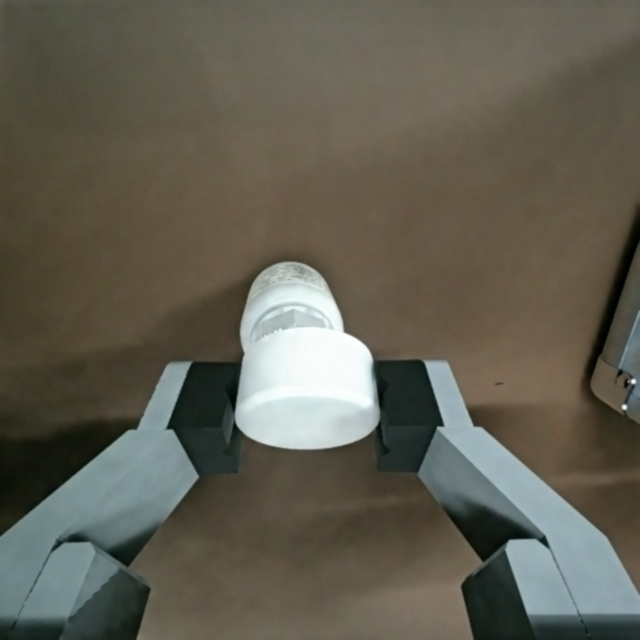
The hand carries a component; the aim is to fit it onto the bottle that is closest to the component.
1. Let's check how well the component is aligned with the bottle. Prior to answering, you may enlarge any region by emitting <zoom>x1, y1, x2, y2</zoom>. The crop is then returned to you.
<zoom>170, 240, 410, 480</zoom>
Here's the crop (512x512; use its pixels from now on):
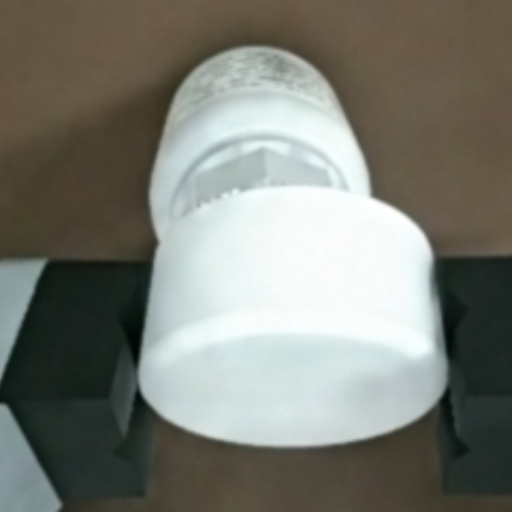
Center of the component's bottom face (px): (294, 268)
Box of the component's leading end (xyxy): [155, 183, 431, 332]
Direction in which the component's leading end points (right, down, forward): [-0.02, -0.77, 0.64]
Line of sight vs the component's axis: 58°
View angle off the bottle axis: 30°
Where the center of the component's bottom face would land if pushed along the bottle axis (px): (287, 220)
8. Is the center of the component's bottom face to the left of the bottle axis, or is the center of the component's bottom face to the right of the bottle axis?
Right
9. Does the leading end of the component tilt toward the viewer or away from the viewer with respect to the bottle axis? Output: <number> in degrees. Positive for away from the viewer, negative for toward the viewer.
-27
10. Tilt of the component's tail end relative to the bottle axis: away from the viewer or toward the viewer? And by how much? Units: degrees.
Away, 27°
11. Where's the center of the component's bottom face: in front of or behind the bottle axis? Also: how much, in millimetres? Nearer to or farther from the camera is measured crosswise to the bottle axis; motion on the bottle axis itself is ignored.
In front, 6.2 mm
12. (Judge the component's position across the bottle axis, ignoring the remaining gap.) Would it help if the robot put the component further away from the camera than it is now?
Yes
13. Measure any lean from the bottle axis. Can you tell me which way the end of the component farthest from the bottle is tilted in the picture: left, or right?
Left
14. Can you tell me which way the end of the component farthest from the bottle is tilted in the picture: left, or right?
Left
